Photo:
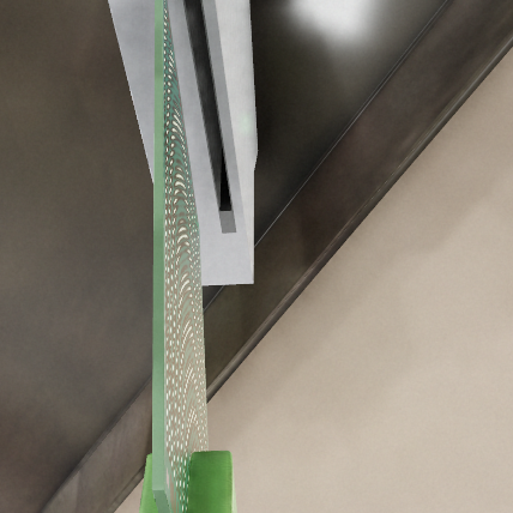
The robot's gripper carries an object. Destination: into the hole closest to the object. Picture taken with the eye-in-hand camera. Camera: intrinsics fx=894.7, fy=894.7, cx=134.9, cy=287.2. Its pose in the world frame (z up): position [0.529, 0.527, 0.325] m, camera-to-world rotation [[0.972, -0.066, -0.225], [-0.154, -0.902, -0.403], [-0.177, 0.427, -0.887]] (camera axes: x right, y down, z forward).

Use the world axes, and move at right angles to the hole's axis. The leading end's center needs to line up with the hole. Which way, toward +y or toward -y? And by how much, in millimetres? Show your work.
Move to the right ≈ 6.7 mm, along [0.98, -0.18, -0.10]
Move further from the camera ≈ -0.4 mm, along [-0.21, -0.85, -0.48]
y: 6.7 × -0.18 + -0.4 × -0.85 = -0.9 mm
=> 0.9 mm -y
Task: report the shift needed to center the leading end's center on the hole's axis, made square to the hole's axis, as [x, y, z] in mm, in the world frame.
[6.6, -0.9, -0.5]
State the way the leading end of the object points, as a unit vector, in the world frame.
[-0.08, 0.43, -0.90]
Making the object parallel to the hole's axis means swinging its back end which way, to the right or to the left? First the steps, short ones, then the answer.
Leading end at (180, 116)
50 mm back along its center line: (184, 271)
If it were straight, that would be at (168, 283)
The difference has a component of 14.9 px to the right
At about 4.8 px/mm, that's 14.9 / 4.8 = 3.1 mm
Its back end leans asin(3.1 / 50) = 4° that way, so its leading end points to the left
=> left
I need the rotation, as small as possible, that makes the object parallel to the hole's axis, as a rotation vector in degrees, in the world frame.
[4, -4, -2]
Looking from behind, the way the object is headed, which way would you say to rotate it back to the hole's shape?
Counterclockwise.
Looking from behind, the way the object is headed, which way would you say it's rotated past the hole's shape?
Clockwise.
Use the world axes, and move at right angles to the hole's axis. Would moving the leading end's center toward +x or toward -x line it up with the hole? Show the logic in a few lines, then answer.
Move to the right ≈ 6.7 mm, along [0.98, -0.18, -0.10]
Move further from the camera ≈ -0.4 mm, along [-0.21, -0.85, -0.48]
x: 6.7 × 0.98 + -0.4 × -0.21 = 6.6 mm
=> +x
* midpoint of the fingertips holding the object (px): (191, 503)
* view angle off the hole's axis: 43°
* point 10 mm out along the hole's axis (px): (207, 131)
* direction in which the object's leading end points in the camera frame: [0.02, -0.76, 0.64]
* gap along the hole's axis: 5.0 mm
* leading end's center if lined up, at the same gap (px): (208, 116)
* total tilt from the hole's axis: 6°
